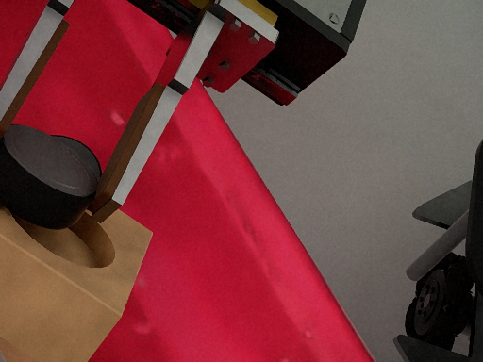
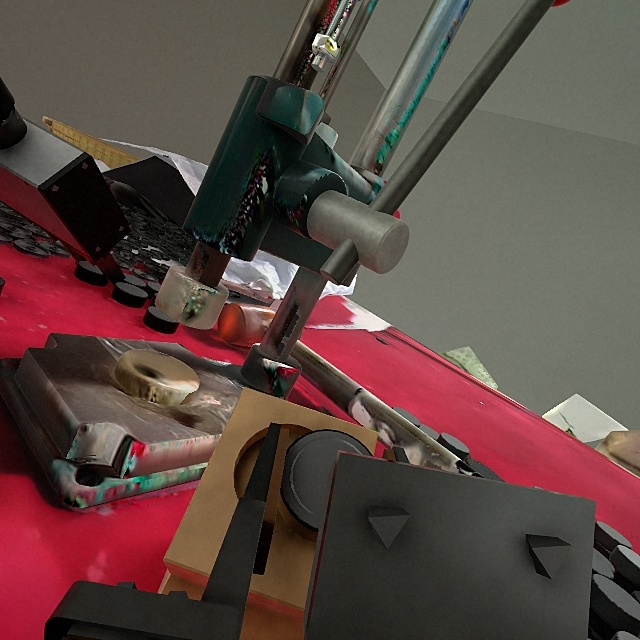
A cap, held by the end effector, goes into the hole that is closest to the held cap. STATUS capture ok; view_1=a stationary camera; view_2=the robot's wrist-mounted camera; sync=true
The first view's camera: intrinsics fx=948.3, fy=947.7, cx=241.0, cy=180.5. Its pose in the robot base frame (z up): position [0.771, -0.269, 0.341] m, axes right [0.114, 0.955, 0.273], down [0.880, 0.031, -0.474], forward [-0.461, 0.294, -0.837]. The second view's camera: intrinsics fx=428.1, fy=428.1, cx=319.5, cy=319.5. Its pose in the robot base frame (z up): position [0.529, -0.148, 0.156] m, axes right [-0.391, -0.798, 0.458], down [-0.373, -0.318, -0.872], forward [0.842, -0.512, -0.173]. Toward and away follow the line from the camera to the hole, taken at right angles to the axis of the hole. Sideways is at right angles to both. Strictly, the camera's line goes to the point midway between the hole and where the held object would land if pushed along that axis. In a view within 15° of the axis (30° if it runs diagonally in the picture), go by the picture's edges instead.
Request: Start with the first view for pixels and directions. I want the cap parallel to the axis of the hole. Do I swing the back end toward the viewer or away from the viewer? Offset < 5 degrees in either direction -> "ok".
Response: ok
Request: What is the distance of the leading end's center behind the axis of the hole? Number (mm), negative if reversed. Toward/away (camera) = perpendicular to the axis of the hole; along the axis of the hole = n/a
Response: 2.4
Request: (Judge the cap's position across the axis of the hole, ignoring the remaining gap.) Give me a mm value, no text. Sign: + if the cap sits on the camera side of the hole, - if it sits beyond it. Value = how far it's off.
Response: -2.4
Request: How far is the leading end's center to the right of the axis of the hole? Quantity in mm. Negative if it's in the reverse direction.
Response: -14.1
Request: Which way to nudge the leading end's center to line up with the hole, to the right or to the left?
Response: right
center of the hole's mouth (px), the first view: (61, 225)
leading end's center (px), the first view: (27, 193)
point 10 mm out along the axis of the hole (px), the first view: (79, 200)
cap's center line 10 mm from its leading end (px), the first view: (44, 169)
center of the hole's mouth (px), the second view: (287, 473)
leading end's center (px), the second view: (323, 491)
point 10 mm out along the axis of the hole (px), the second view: (291, 463)
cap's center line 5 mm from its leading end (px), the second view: (326, 486)
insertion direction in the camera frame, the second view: [-0.17, 0.62, 0.76]
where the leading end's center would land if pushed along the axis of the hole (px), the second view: (323, 492)
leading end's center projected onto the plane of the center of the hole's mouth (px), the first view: (25, 196)
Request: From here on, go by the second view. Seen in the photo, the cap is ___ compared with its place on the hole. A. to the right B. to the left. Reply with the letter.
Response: A
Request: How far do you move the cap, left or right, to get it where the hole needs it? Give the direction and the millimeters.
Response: 14.3 mm left
